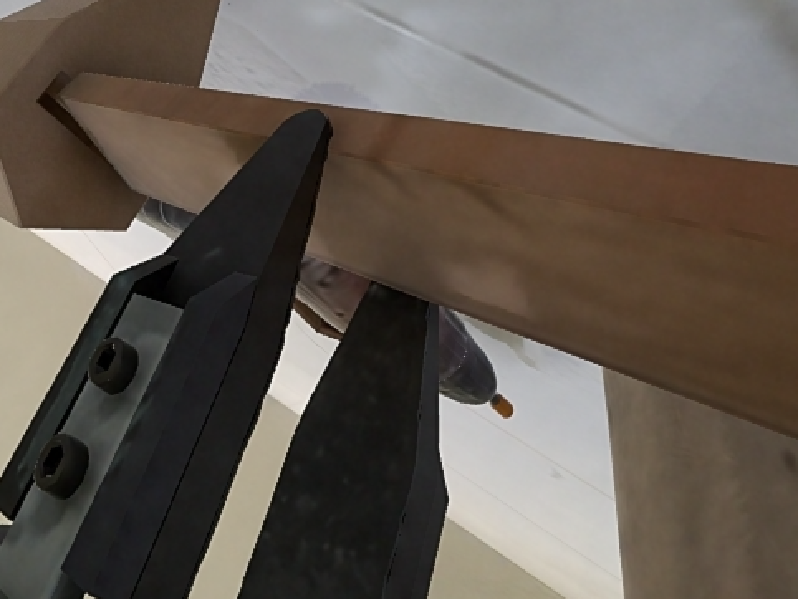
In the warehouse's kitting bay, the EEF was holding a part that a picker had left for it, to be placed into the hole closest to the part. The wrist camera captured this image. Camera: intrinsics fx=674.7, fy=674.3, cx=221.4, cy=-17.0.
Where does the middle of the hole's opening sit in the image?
(95, 127)
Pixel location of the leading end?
(105, 131)
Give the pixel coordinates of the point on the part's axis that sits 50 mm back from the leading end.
(228, 163)
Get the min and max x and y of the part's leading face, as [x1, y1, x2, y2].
[55, 71, 151, 189]
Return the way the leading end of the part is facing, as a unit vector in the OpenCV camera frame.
[-0.63, 0.04, 0.78]
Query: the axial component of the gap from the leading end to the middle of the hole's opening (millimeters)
3 mm
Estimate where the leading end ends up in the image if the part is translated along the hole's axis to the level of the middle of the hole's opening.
(100, 130)
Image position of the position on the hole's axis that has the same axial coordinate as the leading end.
(101, 128)
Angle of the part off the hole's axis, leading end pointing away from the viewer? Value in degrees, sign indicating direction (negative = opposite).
-1.2
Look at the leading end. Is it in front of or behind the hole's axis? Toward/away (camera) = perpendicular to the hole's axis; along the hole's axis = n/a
Behind
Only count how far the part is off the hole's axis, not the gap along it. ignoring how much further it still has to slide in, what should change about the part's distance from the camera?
make it closer
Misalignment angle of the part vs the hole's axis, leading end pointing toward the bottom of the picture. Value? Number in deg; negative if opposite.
-0.7
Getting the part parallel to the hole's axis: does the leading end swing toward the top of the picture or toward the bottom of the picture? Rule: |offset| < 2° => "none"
none
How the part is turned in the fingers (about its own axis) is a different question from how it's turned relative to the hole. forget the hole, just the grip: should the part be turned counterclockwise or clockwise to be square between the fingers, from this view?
counterclockwise
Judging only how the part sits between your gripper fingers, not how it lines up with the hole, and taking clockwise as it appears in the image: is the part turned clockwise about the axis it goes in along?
Yes
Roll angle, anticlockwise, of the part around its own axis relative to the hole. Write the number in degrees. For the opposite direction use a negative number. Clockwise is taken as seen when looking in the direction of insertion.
-9.0
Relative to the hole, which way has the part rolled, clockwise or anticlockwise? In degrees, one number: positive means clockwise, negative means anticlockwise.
9.0
